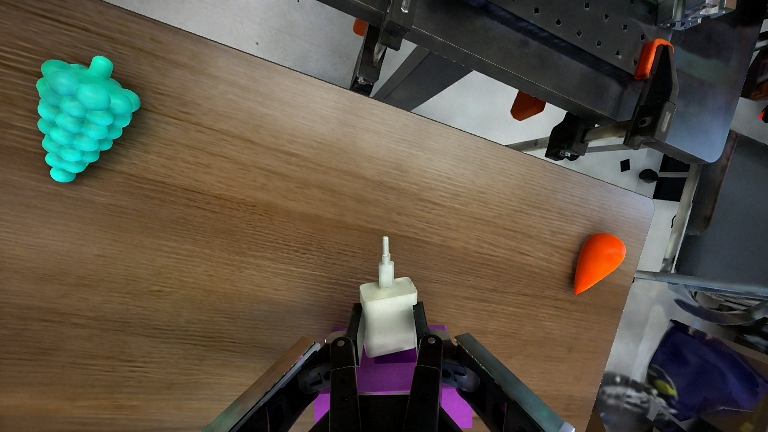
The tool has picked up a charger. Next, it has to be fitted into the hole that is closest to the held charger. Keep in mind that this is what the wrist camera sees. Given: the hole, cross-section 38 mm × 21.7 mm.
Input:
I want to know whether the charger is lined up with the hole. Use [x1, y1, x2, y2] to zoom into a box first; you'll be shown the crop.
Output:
[260, 160, 510, 410]
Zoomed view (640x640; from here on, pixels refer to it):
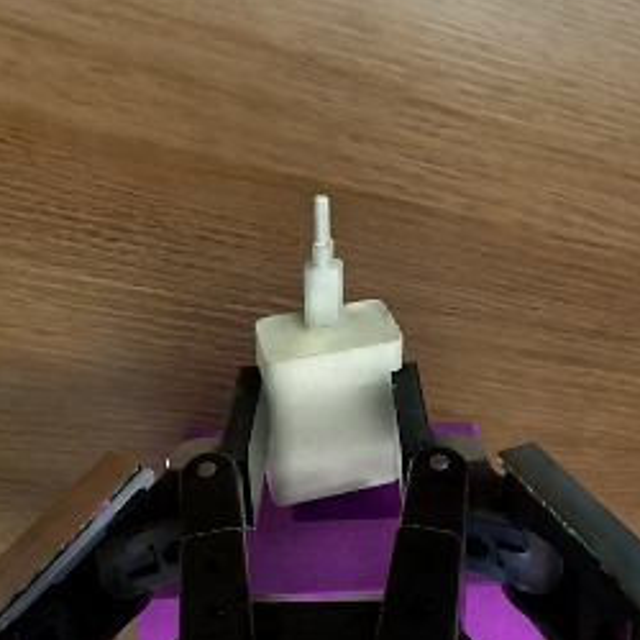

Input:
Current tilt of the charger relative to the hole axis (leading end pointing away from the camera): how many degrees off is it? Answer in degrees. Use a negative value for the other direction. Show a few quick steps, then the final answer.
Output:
If it were straight, the charger would be seen about 56° from end-on
It's seen about 43° from end-on
Its rear end leans 56 - 43 = 13° nearer to the camera, so its leading end points further from the camera
So: 13

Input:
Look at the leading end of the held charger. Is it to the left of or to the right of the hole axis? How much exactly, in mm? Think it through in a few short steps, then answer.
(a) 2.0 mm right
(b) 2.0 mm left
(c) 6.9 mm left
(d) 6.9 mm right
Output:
Leading end at x=330, y=491, hole at x=354, y=495
Gap along the axis ≈ 2.7 mm
Pushed straight in, it lands at x=330, y=499
Its miss has a component of 23.5 px to the left
Scale that way ≈ 3.39 px/mm
Offset = 23.5 / 3.39 = 6.9 mm
So: c

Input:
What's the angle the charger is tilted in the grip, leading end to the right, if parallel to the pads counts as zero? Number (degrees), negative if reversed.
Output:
-1

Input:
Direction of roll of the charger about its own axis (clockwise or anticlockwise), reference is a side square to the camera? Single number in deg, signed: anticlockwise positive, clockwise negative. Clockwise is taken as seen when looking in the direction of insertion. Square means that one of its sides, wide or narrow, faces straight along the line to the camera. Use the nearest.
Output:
14

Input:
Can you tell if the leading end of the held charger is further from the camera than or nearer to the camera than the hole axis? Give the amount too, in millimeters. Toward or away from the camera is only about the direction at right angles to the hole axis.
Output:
Nearer, 1.7 mm

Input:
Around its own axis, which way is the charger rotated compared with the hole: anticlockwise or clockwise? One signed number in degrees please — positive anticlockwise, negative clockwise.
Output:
12

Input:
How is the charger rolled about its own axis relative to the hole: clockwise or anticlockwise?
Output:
Anticlockwise

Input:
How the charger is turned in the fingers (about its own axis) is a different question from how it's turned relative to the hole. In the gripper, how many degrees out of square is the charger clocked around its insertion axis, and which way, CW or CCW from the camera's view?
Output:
15° CCW

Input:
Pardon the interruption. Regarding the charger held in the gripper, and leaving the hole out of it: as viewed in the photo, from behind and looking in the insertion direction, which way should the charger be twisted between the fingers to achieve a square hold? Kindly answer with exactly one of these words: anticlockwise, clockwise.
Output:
clockwise

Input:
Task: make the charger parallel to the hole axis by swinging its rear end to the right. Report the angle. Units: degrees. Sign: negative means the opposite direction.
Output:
0
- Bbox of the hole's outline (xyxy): [289, 472, 424, 522]
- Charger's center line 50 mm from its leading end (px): x=327, y=349
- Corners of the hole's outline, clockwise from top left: x=290, y=476, x=412, y=472, x=424, y=517, x=289, y=522
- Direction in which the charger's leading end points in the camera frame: [0.02, 0.93, 0.36]
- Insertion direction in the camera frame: [0.02, 0.99, 0.14]
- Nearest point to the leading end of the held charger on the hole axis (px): x=354, y=487
